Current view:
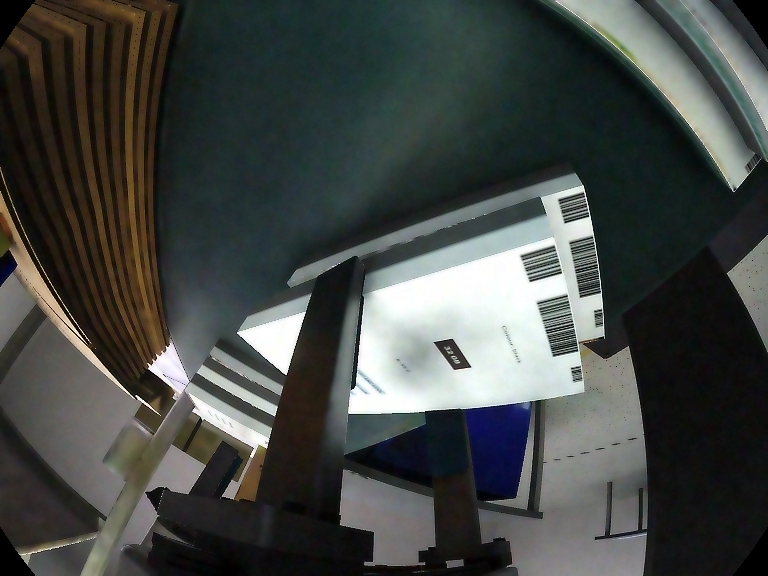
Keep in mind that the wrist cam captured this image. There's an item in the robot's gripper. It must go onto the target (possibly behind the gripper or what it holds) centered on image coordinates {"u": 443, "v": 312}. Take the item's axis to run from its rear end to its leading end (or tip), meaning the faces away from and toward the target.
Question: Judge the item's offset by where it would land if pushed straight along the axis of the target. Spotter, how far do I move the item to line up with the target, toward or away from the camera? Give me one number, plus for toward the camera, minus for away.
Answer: +6.2 mm
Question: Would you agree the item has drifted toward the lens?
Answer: No
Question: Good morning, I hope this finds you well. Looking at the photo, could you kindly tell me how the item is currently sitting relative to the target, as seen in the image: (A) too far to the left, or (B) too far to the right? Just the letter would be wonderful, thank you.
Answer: A
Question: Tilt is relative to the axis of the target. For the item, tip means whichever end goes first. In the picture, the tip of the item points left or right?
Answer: left
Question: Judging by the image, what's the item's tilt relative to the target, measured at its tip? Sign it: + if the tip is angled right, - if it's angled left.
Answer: -2°
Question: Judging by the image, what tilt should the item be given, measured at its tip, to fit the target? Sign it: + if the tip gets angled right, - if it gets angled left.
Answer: 2°
